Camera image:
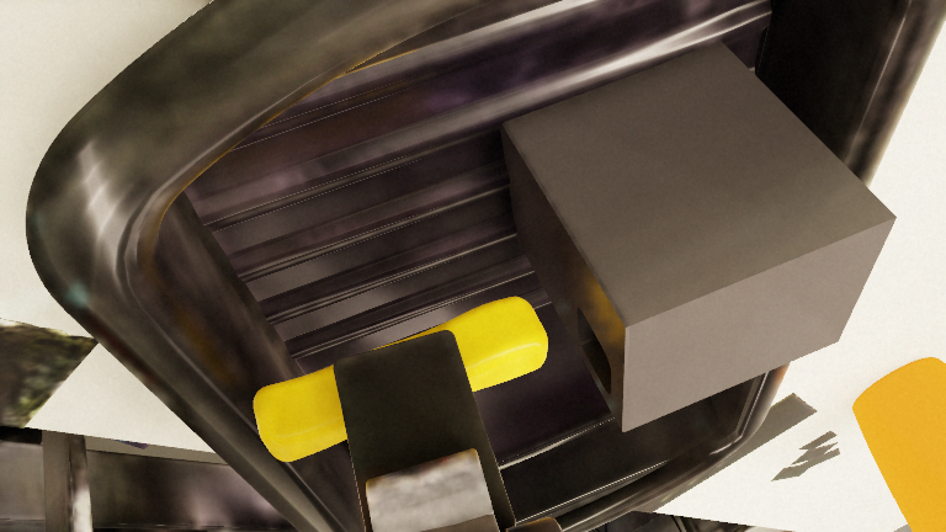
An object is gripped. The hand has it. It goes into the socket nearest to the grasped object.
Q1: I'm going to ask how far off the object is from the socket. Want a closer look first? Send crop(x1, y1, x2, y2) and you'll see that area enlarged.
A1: crop(360, 140, 690, 470)
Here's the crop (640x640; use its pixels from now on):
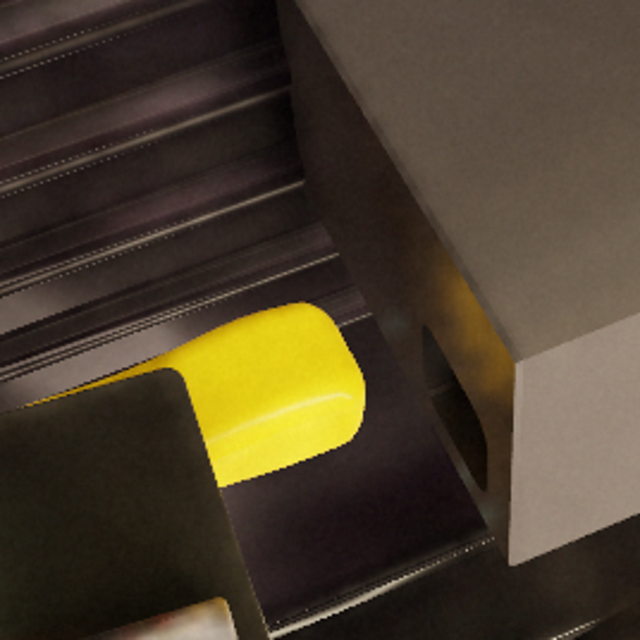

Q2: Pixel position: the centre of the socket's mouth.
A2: (454, 409)

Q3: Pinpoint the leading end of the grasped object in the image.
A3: (350, 363)

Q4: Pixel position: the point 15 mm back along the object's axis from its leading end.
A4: (205, 417)

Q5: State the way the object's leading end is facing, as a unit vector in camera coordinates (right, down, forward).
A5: [0.93, -0.33, 0.16]

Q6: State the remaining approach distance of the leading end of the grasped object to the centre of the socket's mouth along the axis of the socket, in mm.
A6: 8.3 mm

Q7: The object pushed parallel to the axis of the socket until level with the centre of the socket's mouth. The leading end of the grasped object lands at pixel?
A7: (428, 331)

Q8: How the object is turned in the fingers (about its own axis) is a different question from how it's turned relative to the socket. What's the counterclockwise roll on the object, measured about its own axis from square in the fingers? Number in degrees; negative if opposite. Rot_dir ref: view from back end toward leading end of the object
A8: -6

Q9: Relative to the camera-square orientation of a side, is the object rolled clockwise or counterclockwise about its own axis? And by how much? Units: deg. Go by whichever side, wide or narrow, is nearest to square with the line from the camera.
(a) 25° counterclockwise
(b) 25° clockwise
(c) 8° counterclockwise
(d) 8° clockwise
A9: a

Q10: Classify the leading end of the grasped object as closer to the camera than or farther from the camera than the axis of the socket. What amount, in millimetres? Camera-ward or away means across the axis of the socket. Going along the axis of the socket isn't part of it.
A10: closer, 3.2 mm

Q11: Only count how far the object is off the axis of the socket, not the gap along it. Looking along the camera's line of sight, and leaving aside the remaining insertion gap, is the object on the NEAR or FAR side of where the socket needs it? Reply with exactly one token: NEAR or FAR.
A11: NEAR

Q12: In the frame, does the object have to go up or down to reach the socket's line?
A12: It has to go down in the frame.

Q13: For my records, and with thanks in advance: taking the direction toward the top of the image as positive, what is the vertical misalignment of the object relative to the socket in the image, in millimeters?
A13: +7.9 mm

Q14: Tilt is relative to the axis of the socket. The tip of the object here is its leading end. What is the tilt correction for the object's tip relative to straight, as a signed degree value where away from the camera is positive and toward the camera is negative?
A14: -4°

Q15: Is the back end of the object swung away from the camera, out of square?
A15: No

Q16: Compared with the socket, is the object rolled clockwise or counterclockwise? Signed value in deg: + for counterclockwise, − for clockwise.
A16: -6

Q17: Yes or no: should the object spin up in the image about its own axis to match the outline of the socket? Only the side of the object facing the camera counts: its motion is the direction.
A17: yes

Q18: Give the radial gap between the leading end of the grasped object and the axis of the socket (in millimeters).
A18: 8.6 mm
